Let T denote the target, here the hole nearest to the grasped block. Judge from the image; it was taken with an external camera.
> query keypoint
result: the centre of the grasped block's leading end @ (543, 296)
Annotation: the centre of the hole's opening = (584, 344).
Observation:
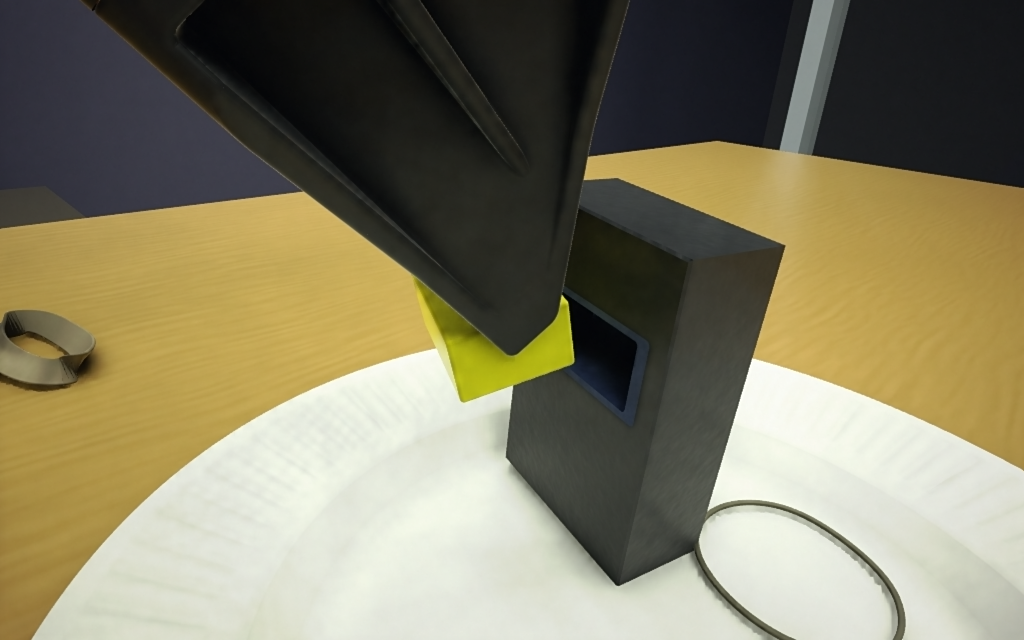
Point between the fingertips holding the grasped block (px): (504, 294)
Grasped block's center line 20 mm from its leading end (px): (456, 325)
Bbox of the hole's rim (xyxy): [541, 282, 638, 413]
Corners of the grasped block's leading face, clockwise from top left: (513, 235), (569, 301), (576, 364), (522, 292)
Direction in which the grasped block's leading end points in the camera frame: [0.93, -0.31, 0.20]
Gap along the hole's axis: 8 mm
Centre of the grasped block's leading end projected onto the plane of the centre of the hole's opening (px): (573, 291)
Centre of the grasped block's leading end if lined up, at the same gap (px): (554, 351)
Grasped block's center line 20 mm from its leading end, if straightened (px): (460, 310)
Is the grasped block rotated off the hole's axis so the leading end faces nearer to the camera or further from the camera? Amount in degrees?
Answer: Nearer, 17.8°
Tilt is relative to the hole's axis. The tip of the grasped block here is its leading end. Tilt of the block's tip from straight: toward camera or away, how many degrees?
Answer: Toward, 17.8°
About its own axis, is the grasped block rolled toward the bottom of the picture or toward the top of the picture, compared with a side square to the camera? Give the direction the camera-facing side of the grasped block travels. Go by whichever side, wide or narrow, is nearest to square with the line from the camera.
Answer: Down
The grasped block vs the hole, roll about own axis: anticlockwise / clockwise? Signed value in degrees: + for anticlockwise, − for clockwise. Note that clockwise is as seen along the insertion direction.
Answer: -3.4
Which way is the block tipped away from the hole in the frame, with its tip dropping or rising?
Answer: rising
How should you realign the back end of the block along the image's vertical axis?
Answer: Tilt it up
